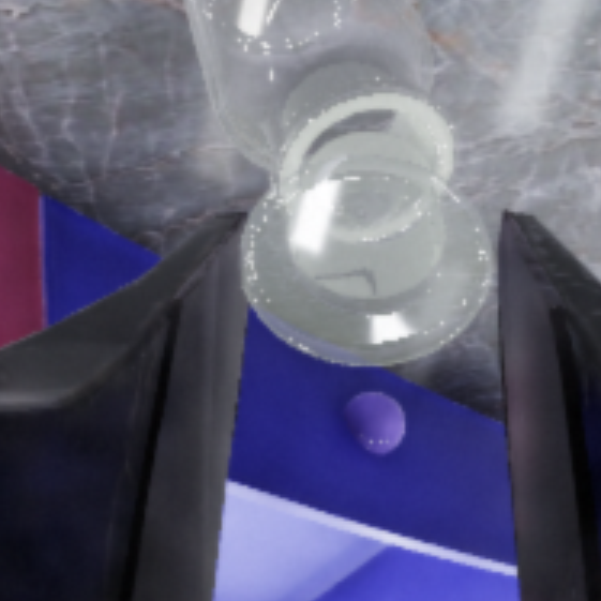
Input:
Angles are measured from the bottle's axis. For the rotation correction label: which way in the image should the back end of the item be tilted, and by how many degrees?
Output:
Right, 14°

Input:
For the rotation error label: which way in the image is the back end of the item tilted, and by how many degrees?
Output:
Left, 14°

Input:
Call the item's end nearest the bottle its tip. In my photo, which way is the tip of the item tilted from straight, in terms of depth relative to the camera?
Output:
Away from the camera

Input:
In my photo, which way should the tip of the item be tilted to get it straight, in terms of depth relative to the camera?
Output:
Toward the camera

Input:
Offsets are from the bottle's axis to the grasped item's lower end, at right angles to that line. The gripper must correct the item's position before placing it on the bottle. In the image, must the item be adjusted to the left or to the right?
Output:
To the right

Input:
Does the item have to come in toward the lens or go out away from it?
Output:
out

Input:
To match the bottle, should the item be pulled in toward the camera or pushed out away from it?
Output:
Pushed out
